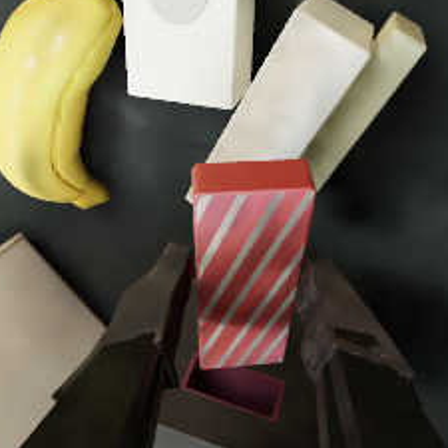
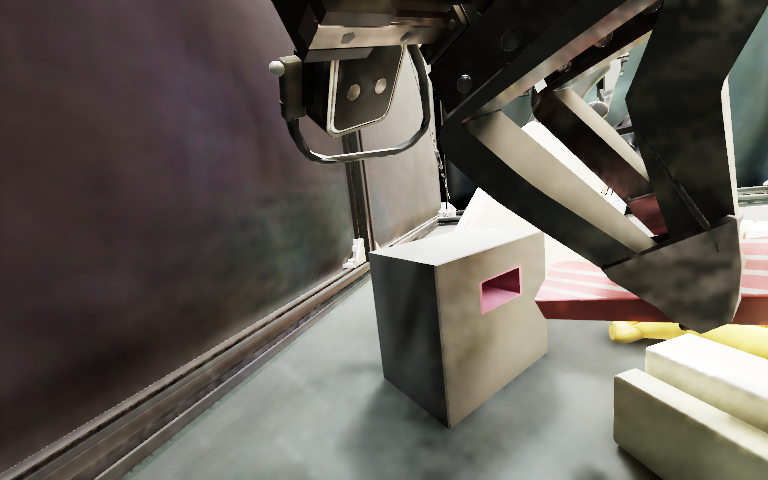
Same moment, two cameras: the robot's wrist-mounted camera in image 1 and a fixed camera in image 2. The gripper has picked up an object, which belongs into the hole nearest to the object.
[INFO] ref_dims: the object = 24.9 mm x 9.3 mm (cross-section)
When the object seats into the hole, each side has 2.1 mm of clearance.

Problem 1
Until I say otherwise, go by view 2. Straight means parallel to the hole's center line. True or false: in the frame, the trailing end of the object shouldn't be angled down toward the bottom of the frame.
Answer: False

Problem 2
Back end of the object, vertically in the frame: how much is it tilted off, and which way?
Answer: 14°, up

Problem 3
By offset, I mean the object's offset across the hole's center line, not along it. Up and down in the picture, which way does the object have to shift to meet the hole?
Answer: Down

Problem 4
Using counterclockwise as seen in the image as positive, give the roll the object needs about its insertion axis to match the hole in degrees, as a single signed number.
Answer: -23

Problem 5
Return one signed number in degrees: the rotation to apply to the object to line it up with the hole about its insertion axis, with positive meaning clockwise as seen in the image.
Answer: 23

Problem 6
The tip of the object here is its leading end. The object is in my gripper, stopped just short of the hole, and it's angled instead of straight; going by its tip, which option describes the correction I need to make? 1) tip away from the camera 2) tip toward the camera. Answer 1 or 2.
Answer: 2

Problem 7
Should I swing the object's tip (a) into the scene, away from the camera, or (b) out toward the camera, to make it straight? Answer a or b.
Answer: b

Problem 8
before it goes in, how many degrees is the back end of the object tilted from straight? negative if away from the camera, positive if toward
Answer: +4°

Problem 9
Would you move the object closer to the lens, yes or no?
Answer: No

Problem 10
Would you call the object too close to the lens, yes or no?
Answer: Yes

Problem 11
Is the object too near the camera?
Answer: Yes

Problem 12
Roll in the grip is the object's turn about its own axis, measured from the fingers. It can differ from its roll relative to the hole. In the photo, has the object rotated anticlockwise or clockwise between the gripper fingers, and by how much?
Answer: It has rotated 8° anticlockwise between the fingers.

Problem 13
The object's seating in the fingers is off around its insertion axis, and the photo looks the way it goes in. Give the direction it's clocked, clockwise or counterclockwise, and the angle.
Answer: counterclockwise, 8°

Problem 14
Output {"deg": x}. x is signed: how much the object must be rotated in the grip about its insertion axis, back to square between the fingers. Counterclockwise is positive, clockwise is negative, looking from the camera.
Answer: {"deg": -8}
